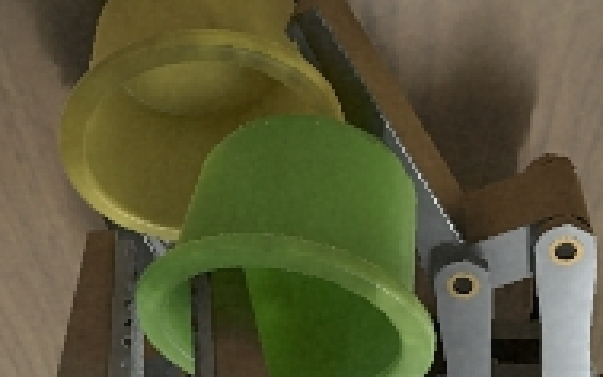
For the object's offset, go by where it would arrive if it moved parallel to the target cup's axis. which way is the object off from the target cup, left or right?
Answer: right
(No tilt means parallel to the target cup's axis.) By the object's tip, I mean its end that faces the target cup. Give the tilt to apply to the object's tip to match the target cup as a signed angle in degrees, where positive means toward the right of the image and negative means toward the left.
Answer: -13°
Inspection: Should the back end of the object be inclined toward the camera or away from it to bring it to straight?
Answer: The back end should be inclined 3° toward the camera.
